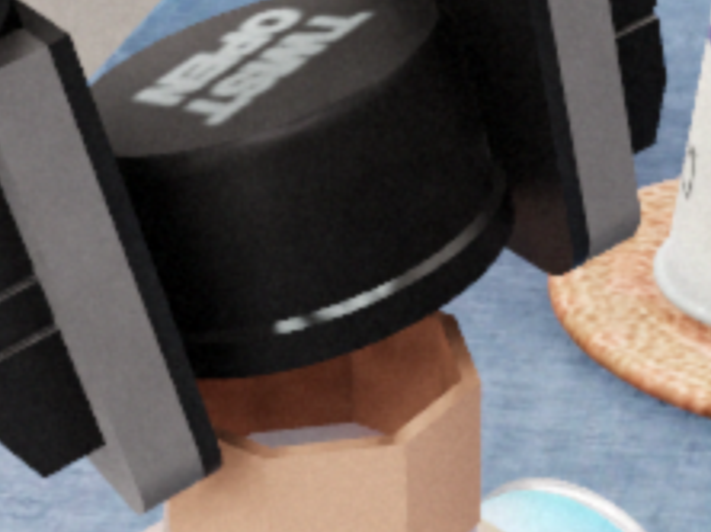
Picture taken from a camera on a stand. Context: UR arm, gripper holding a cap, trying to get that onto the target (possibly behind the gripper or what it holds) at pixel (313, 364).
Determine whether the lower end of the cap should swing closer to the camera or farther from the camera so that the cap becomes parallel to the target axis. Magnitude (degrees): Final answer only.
3° farther
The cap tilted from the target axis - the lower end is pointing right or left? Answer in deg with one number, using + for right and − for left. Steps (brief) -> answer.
Lower end at [310, 262]
10 mm back along its center line: [271, 149]
If it were straight, that would be at [304, 146]
The difference has a component of 33.3 px left
At about 13.21 px/mm, that's 33.3 / 13.21 = 2.5 mm
Its tail end leans asin(2.5 / 10) = 14° that way, so its lower end points right
Answer: +14
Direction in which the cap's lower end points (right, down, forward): [0.30, 0.85, 0.44]
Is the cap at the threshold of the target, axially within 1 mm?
No
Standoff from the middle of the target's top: 9.3 mm
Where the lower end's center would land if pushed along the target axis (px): [315, 363]
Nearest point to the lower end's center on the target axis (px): [308, 263]
